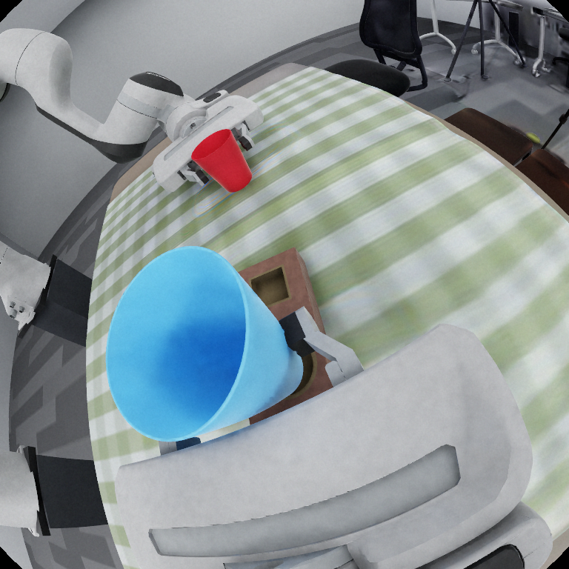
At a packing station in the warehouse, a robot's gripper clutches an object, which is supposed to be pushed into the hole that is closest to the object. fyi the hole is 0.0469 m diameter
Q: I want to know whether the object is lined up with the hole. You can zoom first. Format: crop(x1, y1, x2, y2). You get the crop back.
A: crop(80, 200, 380, 500)
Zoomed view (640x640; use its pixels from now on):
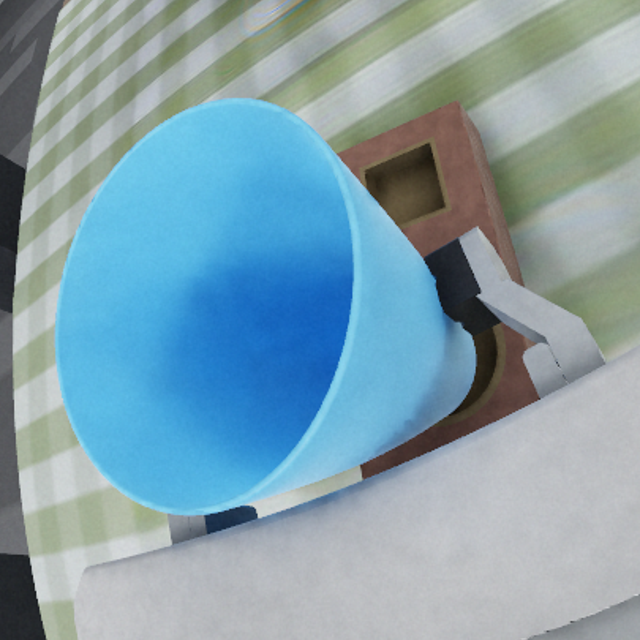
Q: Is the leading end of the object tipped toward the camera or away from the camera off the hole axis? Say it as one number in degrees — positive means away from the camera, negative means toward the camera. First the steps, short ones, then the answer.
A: If it were straight, the object would be seen about 27° from end-on
It's seen about 23° from end-on
Its back end leans 27 - 23 = 4° toward the camera, so its leading end points away from the camera
So: 4
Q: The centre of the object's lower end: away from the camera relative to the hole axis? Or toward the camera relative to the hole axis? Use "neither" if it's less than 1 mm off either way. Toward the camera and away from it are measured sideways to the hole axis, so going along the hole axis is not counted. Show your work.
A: Leading end at [416, 362], hole at [436, 355]
Gap along the axis ≈ 19.3 mm
Pushed straight in, it lands at [438, 370]
Its miss has a component of 8.1 px toward the camera
Scale that way ≈ 2.47 px/mm
Offset = 8.1 / 2.47 = 3.3 mm
So: toward
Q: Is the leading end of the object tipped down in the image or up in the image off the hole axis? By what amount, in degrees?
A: up, 3 deg
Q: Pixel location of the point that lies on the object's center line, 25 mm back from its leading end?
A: [383, 354]
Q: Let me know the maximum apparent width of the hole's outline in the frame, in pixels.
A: 125 px
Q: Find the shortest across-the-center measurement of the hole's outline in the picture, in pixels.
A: 114 px
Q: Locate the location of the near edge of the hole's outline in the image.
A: [492, 375]
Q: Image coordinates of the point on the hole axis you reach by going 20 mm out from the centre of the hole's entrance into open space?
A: [412, 345]
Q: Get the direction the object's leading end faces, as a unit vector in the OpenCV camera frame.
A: [0.35, 0.38, 0.86]
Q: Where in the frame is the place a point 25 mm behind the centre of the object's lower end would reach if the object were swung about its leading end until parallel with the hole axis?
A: [380, 349]
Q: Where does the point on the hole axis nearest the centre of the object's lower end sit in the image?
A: [413, 345]
